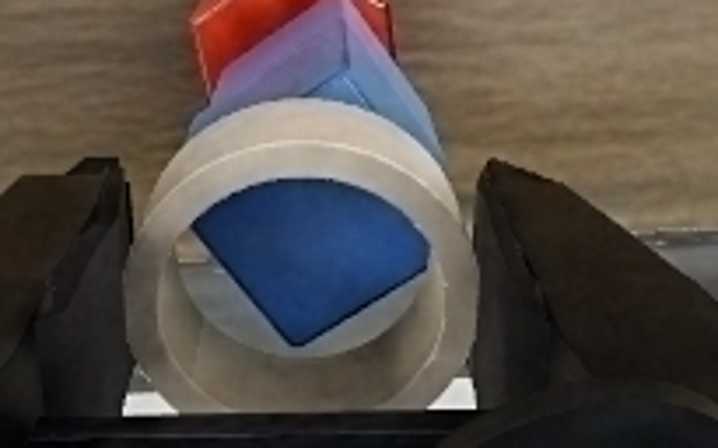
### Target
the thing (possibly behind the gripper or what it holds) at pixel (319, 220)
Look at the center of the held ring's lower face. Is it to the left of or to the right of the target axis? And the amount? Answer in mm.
Left, 1.8 mm
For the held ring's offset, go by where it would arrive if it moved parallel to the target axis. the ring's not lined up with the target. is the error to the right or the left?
to the left
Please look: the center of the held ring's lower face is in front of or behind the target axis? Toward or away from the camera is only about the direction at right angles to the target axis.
Behind
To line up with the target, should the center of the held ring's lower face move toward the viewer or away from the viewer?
Toward
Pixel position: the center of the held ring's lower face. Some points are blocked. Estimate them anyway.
(304, 248)
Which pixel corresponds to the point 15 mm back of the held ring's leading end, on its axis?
(303, 309)
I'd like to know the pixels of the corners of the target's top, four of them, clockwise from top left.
(156, 194), (347, 66), (476, 244), (293, 357)
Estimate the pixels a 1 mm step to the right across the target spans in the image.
7.7
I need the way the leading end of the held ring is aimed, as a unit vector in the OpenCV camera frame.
[-0.05, -0.35, 0.93]
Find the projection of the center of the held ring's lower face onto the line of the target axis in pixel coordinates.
(318, 229)
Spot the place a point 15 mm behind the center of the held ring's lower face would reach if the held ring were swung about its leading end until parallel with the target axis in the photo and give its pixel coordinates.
(301, 307)
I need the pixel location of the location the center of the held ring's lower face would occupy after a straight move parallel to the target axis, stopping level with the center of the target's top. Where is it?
(304, 238)
